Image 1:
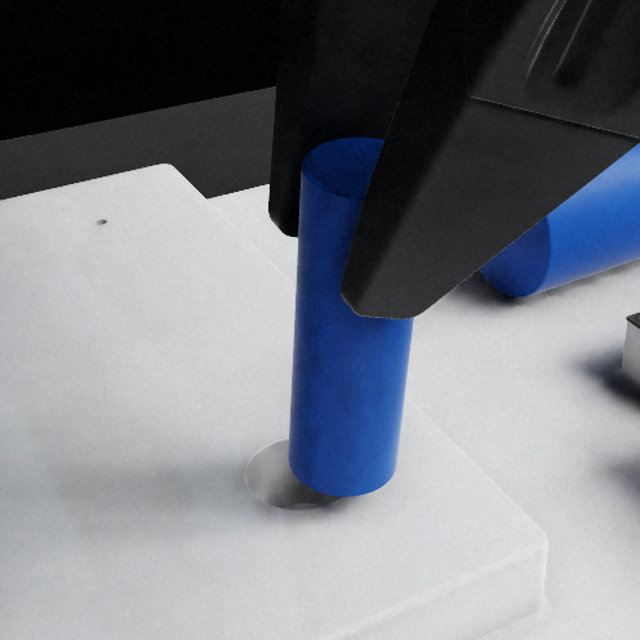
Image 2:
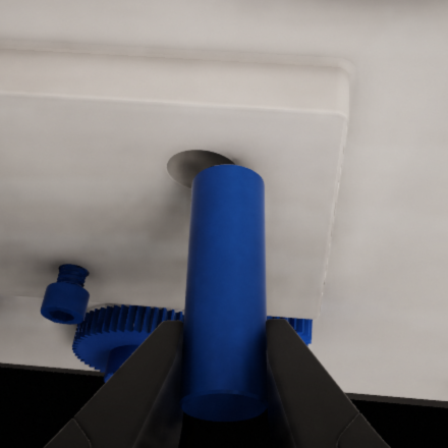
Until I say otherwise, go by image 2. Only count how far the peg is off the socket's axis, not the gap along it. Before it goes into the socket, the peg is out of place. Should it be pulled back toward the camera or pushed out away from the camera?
Pushed out
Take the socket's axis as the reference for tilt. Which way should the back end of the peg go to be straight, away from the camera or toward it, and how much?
Away from the camera, 3 degrees.
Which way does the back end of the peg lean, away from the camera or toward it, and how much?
Toward the camera, 3 degrees.
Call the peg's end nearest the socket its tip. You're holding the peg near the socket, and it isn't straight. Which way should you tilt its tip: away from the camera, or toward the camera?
toward
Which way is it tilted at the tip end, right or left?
left
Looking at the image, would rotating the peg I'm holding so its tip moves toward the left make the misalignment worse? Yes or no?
Yes
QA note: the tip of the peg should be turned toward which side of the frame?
Right
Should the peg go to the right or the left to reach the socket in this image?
The left
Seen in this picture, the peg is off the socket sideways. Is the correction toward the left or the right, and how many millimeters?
Toward the left, 6 mm
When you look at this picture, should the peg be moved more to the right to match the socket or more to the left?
left
